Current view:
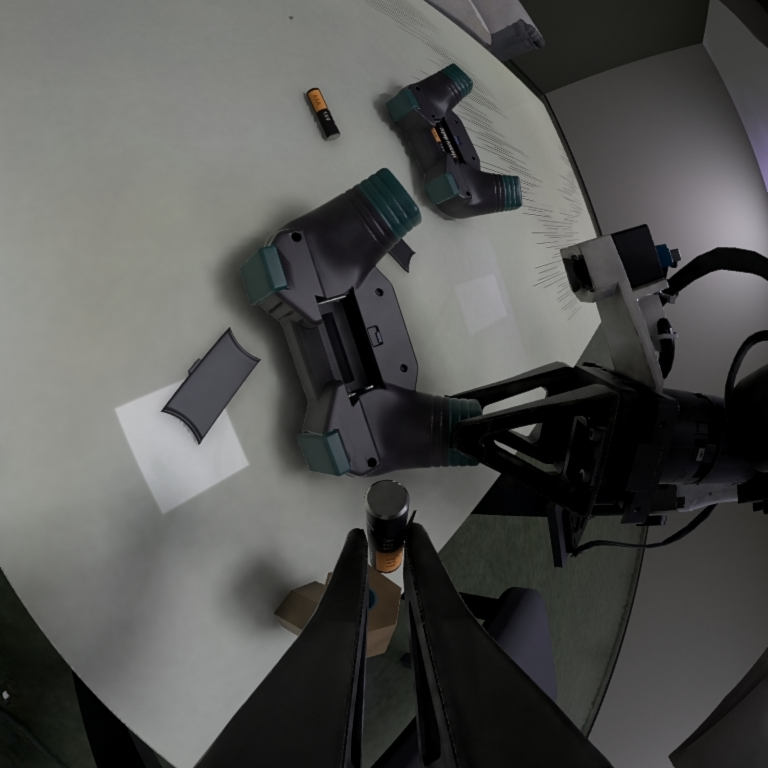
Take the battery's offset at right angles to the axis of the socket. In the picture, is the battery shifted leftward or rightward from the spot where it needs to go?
It's shifted rightward.

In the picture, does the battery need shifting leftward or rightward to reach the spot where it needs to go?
It needs shifting leftward.

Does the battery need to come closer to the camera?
No.

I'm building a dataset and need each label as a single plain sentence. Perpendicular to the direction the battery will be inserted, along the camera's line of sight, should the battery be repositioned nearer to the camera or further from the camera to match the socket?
It should be repositioned further from the camera.

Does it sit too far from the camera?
No.

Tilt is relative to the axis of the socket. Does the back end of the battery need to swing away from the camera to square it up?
Yes

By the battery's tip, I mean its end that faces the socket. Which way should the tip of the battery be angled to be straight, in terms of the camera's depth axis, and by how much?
Toward the camera, 17.6°

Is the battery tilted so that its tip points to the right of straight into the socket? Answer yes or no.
yes

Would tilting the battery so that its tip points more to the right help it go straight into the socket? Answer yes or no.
no

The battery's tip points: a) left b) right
b
